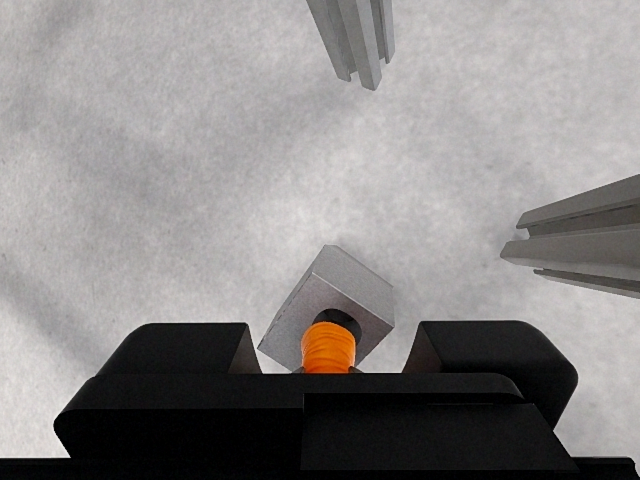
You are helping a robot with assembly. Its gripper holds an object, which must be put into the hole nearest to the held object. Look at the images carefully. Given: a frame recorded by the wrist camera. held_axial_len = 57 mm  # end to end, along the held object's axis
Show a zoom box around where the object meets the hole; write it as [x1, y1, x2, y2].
[260, 260, 380, 380]
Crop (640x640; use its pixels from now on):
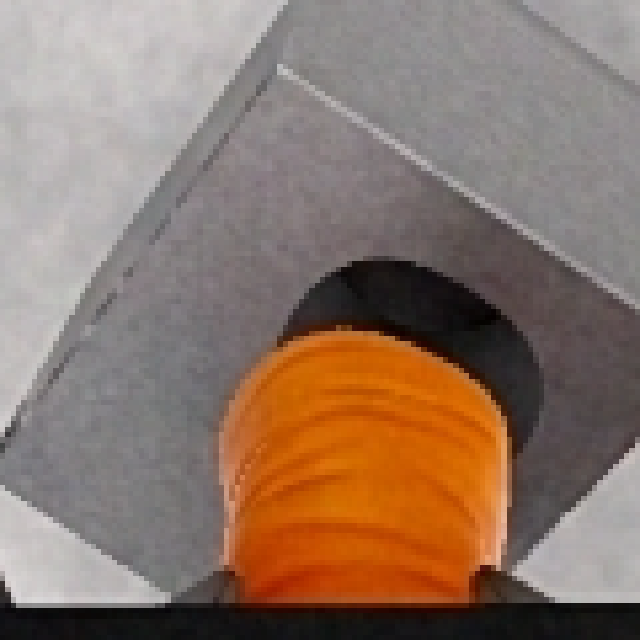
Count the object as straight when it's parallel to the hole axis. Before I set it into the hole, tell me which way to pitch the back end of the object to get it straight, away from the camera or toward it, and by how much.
Toward the camera by 4°
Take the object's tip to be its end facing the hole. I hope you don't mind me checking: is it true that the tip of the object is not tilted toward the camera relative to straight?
No
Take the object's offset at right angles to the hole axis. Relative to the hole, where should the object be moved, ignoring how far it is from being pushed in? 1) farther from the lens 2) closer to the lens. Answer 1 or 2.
1
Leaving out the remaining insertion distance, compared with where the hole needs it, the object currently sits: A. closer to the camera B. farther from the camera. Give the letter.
A
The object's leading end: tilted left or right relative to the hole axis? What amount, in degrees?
left, 10°
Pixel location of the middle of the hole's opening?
(399, 381)
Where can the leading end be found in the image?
(357, 434)
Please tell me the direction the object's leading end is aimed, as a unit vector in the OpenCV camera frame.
[0.03, -0.44, 0.90]
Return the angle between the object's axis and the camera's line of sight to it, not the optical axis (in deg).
45°
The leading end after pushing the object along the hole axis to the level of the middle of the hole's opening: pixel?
(378, 351)
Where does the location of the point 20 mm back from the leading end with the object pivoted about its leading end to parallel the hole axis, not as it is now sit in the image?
(323, 568)
